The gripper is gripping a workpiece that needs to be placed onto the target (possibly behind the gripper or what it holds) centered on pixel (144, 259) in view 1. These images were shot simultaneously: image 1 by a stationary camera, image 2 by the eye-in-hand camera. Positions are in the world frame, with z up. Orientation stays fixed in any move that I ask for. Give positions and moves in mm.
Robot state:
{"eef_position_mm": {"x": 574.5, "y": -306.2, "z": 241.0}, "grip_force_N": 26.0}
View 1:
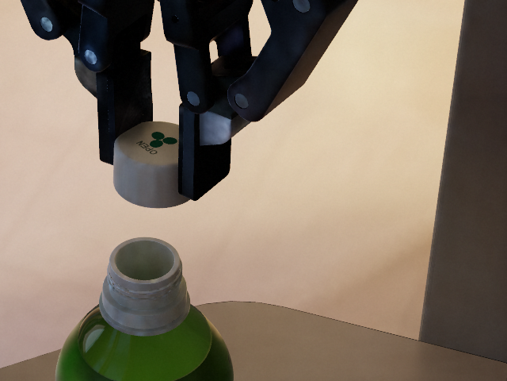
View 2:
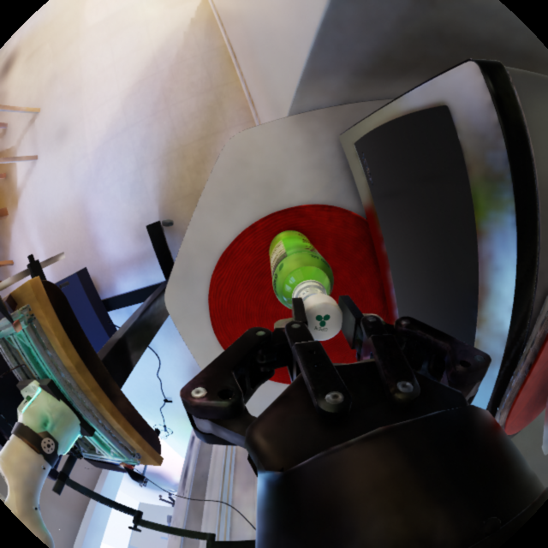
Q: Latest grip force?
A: 26.0 N
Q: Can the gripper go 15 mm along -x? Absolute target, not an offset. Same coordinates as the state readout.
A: {"x": 559.5, "y": -306.2, "z": 241.0}
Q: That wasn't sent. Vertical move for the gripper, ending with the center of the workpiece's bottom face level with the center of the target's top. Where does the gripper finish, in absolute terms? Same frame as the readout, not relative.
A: {"x": 574.5, "y": -306.2, "z": 213.8}
